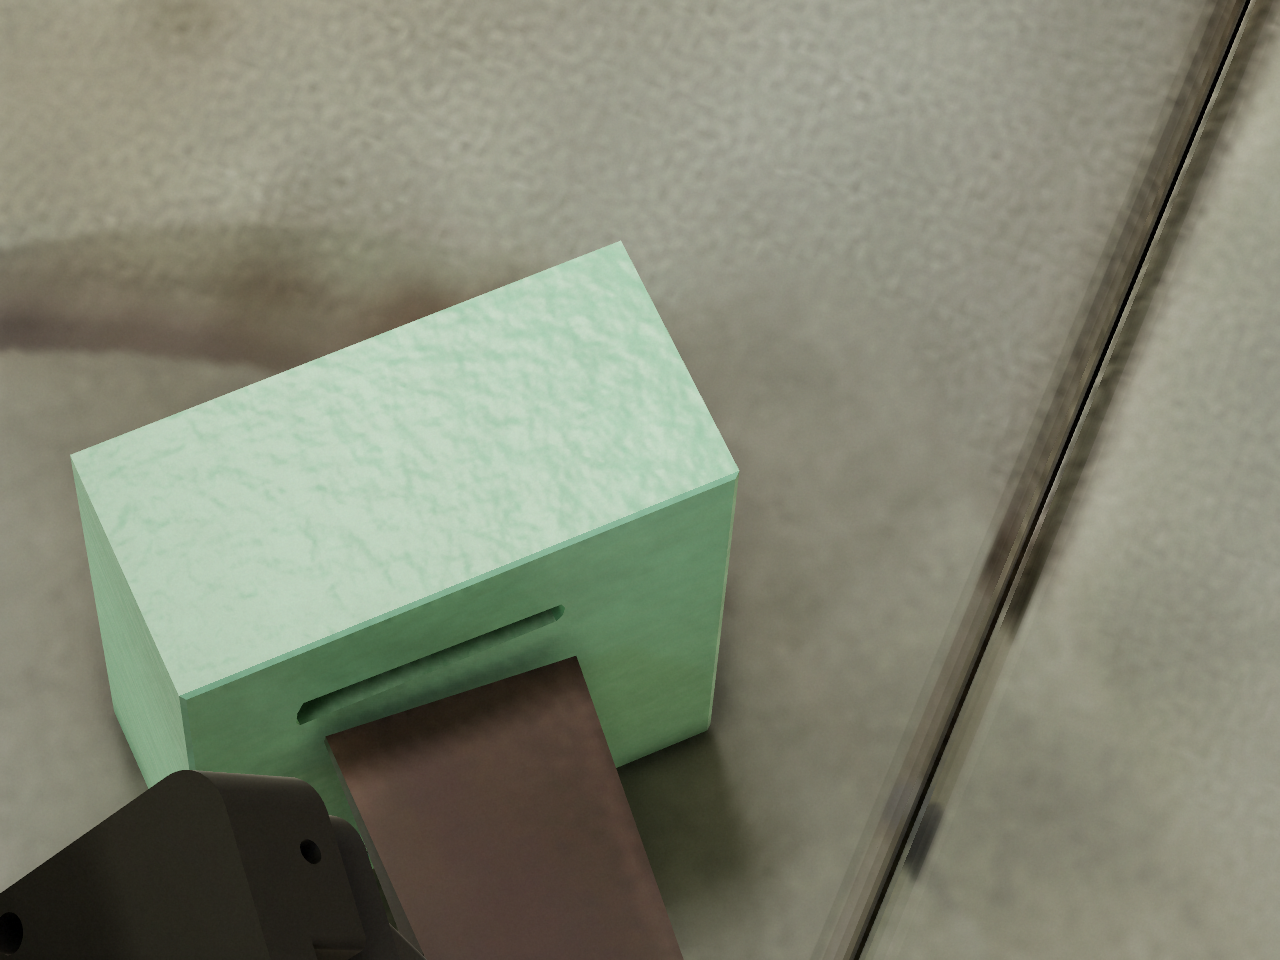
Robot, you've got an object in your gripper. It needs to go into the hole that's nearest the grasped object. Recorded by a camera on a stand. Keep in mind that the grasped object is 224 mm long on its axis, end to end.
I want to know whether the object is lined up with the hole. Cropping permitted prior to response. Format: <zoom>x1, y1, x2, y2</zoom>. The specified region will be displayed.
<zoom>190, 430, 720, 960</zoom>
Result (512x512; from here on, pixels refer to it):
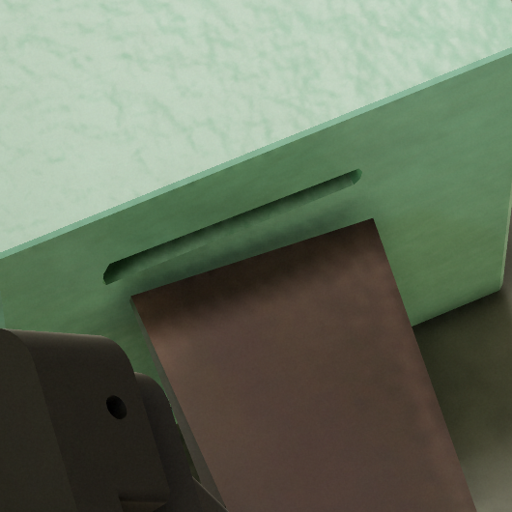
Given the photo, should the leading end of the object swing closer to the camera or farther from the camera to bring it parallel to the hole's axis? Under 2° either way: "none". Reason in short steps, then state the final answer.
If it were straight, the object would be seen about 69° from end-on
It's seen about 72° from end-on
Its tail end leans 72 - 69 = 3° farther from the camera, so its leading end points closer to the camera
Answer: farther
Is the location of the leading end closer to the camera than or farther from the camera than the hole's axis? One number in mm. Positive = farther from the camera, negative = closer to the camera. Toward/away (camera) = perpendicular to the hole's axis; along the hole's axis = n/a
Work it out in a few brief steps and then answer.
Leading end at (251,258), hole at (233,223)
Gap along the axis ≈ 2.5 mm
Pushed straight in, it lands at (243,240)
Its miss has a component of 19.5 px farther from the camera
Scale that way ≈ 3.08 px/mm
Offset = 19.5 / 3.08 = 6.3 mm
Answer: 6.3
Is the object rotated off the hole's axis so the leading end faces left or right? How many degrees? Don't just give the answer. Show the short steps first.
Leading end at (251,258)
20 mm back along its center line: (308,409)
If it were straight, that would be at (320,401)
The difference has a component of 14.0 px left
At about 8.53 px/mm, that's 14.0 / 8.53 = 1.6 mm
Its tail end leans asin(1.6 / 20) = 5° that way, so its leading end points right
Answer: right, 5°
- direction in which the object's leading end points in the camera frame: [-0.35, -0.87, 0.34]
